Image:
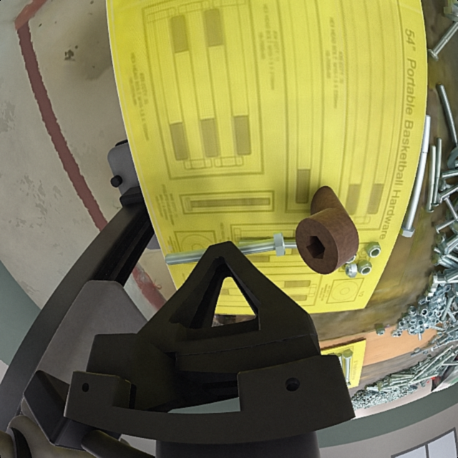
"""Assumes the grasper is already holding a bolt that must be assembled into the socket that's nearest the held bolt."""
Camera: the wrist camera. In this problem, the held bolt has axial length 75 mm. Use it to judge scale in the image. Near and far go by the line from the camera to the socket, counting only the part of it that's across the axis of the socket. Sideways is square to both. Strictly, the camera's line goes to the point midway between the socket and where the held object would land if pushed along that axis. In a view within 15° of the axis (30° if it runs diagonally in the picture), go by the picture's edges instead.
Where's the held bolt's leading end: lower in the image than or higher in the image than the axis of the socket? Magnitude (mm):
10.9 mm higher

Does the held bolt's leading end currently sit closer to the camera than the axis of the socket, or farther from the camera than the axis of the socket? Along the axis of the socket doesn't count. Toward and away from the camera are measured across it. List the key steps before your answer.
Leading end at (283, 242), socket at (315, 247)
Gap along the axis ≈ 13.1 mm
Pushed straight in, it lands at (300, 234)
Its miss has a component of 7.6 px farther from the camera
Scale that way ≈ 1.01 px/mm
Offset = 7.6 / 1.01 = 7.5 mm
=> Farther

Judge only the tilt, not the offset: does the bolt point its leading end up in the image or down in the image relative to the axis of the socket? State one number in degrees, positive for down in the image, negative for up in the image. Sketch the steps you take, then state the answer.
Leading end at (283, 242)
50 mm back along its center line: (202, 254)
If it were straight, that would be at (205, 278)
The difference has a component of 27.3 px up in the image
At about 1.78 px/mm, that's 27.3 / 1.78 = 15.3 mm
Its rear end leans asin(15.3 / 50) = 18° that way, so its leading end points down in the image
=> 18

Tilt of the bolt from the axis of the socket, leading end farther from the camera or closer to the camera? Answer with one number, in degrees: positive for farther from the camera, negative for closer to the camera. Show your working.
If it were straight, the bolt would be seen about 58° from end-on
It's seen about 89° from end-on
Its rear end leans 89 - 58 = 31° farther from the camera, so its leading end points closer to the camera
=> -31
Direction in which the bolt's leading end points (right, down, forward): [0.96, -0.16, -0.21]
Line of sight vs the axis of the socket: 52°
